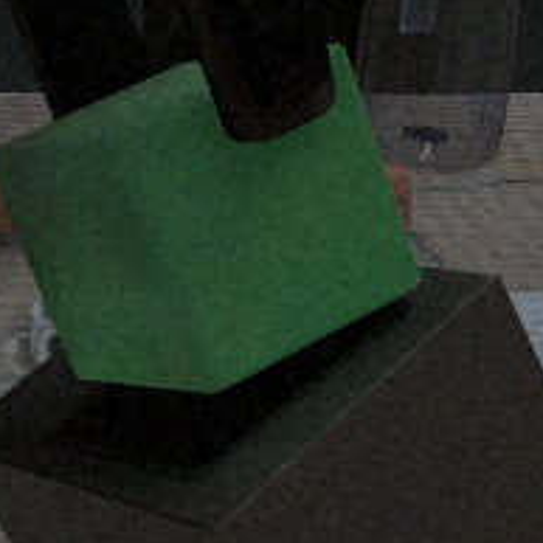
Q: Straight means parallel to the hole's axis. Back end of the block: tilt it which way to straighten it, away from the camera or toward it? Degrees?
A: Toward the camera, 8°

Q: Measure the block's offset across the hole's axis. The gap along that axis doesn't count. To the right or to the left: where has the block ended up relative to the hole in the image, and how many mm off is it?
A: To the right, 8.8 mm

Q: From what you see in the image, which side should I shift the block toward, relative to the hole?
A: The left

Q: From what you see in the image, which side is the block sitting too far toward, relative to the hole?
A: The right

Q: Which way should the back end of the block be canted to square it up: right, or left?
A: It should be canted left.

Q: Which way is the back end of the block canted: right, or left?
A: It's canted right.

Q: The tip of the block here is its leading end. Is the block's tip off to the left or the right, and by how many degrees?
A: The left, 9°

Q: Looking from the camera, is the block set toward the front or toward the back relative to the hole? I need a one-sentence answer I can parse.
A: It is set toward the front.

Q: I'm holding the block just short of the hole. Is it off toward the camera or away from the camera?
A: It's off toward the camera.

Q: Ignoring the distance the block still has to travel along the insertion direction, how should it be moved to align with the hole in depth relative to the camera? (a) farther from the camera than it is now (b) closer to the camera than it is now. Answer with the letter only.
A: a
